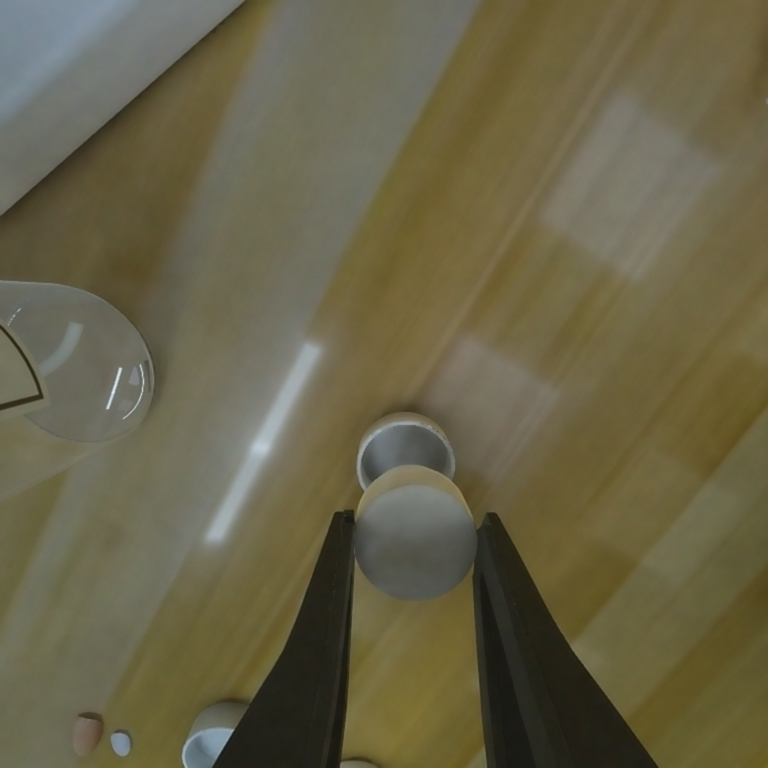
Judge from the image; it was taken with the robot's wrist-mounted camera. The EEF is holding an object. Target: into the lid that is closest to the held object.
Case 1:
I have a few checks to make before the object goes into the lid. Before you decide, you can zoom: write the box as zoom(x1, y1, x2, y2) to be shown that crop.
zoom(280, 380, 510, 610)
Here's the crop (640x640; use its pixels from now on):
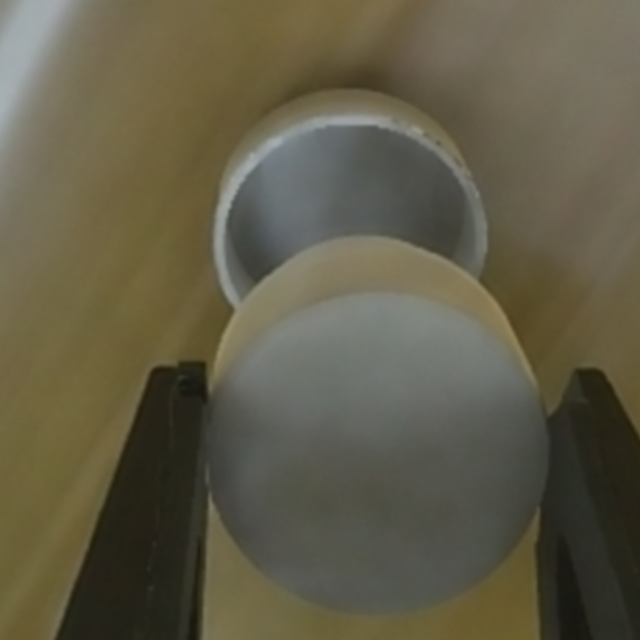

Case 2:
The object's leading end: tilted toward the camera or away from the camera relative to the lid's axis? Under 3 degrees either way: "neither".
Away

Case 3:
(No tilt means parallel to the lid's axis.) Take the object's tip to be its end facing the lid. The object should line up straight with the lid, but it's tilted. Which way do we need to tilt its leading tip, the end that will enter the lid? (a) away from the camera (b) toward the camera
b

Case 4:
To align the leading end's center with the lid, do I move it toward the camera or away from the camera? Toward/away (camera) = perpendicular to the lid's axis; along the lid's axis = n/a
Toward
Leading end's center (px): (363, 354)
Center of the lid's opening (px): (350, 244)
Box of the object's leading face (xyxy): [241, 236, 486, 470]
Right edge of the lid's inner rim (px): (476, 227)
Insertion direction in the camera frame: [-0.01, -0.24, 0.97]
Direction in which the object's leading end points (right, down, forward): [0.01, -0.12, 0.99]
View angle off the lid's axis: 25.4 degrees
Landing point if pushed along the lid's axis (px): (358, 317)
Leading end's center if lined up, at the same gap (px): (354, 276)
